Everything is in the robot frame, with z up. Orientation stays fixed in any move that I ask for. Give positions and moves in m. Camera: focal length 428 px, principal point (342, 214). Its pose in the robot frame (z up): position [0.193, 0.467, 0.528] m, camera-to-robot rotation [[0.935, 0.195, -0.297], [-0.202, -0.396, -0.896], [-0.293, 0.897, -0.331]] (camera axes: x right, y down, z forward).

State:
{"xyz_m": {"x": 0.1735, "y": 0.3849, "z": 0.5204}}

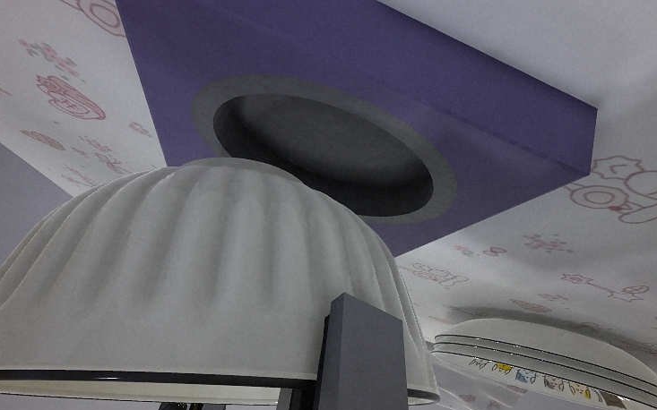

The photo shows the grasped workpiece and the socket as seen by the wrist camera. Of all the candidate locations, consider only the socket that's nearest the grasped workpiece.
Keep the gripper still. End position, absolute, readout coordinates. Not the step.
{"x": 0.1735, "y": 0.3849, "z": 0.5204}
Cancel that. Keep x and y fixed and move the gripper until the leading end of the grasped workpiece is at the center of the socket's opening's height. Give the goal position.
{"x": 0.1735, "y": 0.3849, "z": 0.4950}
